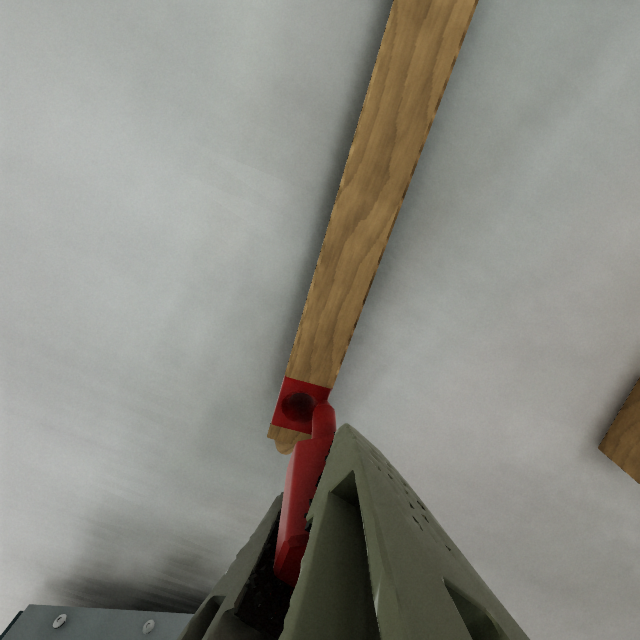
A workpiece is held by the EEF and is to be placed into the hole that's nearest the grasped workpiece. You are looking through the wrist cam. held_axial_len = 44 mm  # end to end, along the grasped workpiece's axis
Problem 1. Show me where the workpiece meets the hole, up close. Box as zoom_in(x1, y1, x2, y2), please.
zoom_in(270, 360, 400, 490)
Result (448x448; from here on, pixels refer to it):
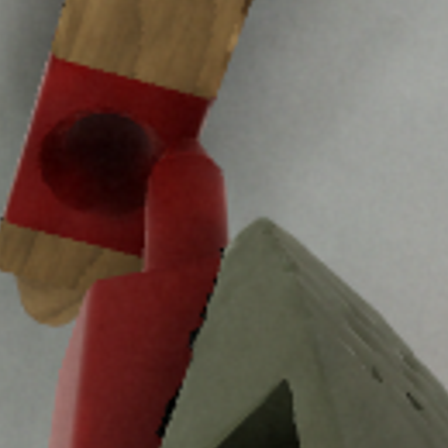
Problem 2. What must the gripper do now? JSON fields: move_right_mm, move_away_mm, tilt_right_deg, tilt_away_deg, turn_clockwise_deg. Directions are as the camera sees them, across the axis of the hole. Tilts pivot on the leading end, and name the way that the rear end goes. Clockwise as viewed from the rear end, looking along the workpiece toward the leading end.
{"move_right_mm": -7.5, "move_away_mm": 2.8, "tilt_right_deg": -2, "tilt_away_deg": 0, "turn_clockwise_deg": 0}
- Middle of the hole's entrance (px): (105, 163)
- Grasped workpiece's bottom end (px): (185, 149)
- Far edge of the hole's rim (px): (101, 211)
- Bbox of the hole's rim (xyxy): [45, 113, 164, 210]
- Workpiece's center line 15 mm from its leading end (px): (187, 272)
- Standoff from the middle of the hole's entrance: 0.5 mm
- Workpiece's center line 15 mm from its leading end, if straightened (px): (182, 272)
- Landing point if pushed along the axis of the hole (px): (185, 145)
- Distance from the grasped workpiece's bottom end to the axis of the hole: 8.0 mm
